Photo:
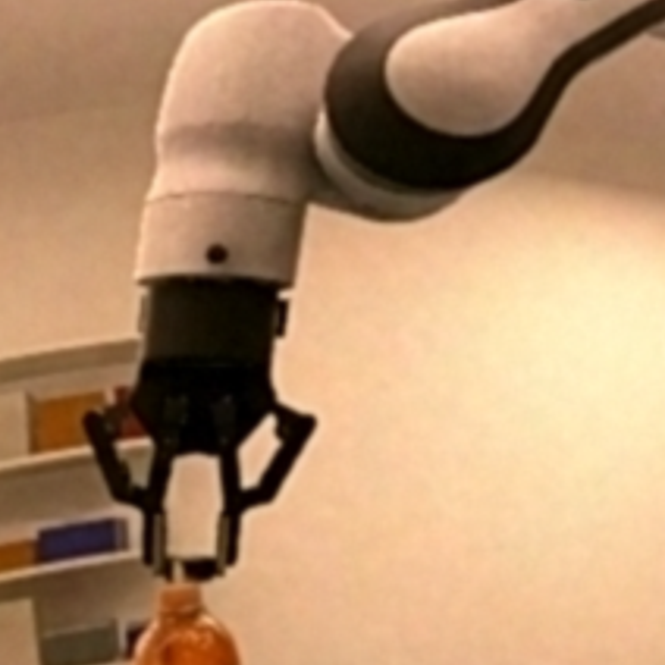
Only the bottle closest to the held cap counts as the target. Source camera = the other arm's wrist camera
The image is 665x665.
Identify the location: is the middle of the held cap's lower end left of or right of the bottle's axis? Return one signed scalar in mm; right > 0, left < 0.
6.0
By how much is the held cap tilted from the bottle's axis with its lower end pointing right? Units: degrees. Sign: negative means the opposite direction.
-5.7
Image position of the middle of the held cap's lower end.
[189, 580]
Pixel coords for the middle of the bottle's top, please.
[179, 586]
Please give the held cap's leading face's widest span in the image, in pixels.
50
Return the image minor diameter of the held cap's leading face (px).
8
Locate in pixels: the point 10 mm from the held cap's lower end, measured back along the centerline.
[189, 564]
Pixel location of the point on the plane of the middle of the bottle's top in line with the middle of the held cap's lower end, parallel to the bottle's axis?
[189, 584]
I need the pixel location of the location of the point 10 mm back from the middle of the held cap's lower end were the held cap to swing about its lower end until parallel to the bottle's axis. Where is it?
[188, 564]
